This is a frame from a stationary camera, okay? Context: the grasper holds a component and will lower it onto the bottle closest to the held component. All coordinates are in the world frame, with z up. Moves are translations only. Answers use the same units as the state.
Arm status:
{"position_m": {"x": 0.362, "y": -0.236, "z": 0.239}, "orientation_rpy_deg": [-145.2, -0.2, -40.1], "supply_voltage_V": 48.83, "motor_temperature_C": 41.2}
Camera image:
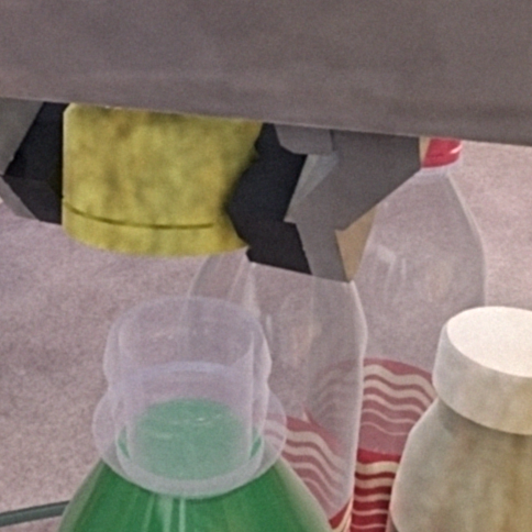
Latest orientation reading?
[-145.2, -0.2, -40.1]

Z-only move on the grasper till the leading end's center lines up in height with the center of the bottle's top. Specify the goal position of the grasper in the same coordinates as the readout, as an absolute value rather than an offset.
{"x": 0.362, "y": -0.236, "z": 0.222}
